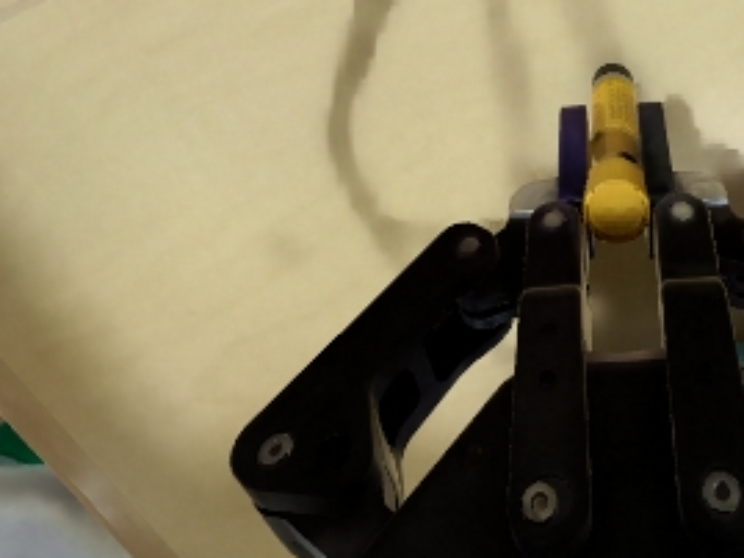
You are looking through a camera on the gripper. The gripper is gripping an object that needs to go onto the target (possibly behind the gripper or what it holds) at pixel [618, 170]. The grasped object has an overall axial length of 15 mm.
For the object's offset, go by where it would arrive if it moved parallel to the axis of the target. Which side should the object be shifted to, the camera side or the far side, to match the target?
The far side, 3 mm.
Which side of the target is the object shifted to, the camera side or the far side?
The camera side, 3 mm.
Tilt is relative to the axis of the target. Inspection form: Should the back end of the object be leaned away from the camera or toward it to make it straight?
The back end should be leaned 9° away from the camera.
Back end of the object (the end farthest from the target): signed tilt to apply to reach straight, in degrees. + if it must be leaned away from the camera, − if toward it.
9°
